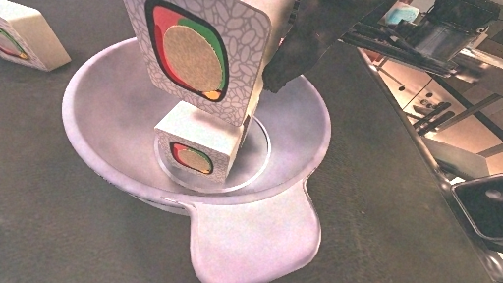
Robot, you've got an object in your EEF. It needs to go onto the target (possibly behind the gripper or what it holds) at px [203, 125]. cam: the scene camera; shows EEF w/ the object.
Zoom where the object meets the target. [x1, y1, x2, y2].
[90, 0, 310, 220]
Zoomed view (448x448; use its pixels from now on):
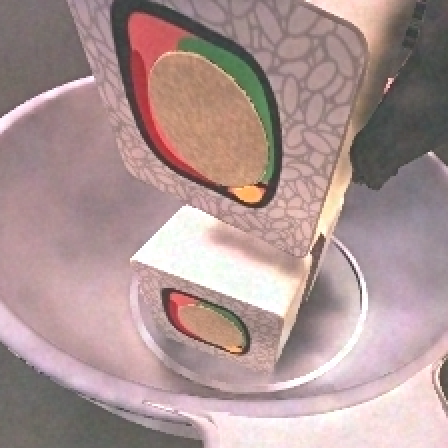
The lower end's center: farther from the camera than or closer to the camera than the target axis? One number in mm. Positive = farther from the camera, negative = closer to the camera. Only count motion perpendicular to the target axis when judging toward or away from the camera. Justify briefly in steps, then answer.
Lower end at (261, 212), target at (229, 254)
Gap along the axis ≈ 2.1 mm
Pushed straight on, it lands at (261, 218)
Its miss has a component of 38.5 px farther from the camera
Scale that way ≈ 2.77 px/mm
Offset = 38.5 / 2.77 = 13.9 mm
Final answer: 13.9
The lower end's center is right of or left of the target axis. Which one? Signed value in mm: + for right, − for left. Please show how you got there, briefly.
Lower end at (261, 212), target at (229, 254)
Gap along the axis ≈ 2.1 mm
Pushed straight on, it lands at (261, 218)
Its miss has a component of 30.0 px right
Scale that way ≈ 4.04 px/mm
Offset = 30.0 / 4.04 = 7.4 mm
Final answer: 7.4
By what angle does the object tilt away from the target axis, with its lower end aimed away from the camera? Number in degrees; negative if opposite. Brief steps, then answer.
Lower end at (261, 212)
30 mm back along its center line: (272, 100)
If it were straight, that would be at (271, 91)
The difference has a component of 7.7 px closer to the camera
At about 2.38 px/mm, that's 7.7 / 2.38 = 3.2 mm
Its upper end leans asin(3.2 / 30) = 6° that way, so its lower end points farther from the camera
Final answer: 6
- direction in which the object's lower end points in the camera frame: [-0.24, 0.50, 0.83]
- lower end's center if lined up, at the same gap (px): (229, 248)
